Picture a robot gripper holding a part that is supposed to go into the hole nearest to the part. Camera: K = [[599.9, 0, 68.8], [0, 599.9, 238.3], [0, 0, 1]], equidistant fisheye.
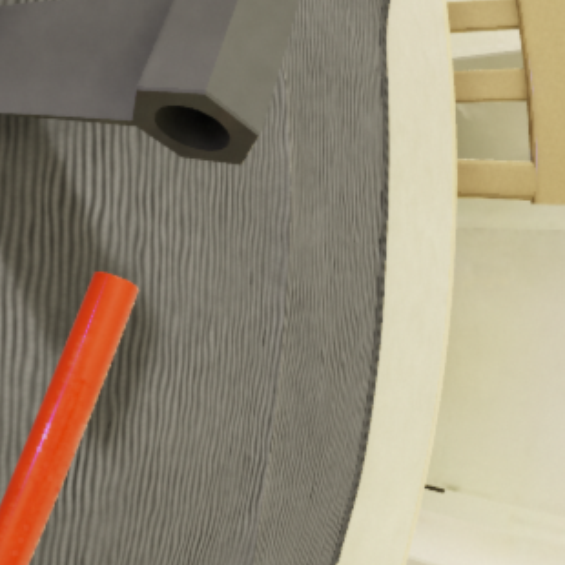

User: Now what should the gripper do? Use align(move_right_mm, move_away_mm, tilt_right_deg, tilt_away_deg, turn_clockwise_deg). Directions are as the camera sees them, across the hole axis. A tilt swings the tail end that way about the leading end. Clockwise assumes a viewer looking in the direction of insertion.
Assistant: align(2.4, -3.7, -1, 0, 0)
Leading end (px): (116, 281)
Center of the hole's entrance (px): (191, 129)
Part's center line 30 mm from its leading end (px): (43, 466)
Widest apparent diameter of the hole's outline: 80 px
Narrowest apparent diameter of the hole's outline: 37 px
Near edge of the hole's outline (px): (199, 110)
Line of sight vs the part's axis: 78 degrees
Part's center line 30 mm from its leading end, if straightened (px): (40, 464)
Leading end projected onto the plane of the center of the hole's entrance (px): (174, 133)
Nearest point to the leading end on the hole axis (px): (133, 282)
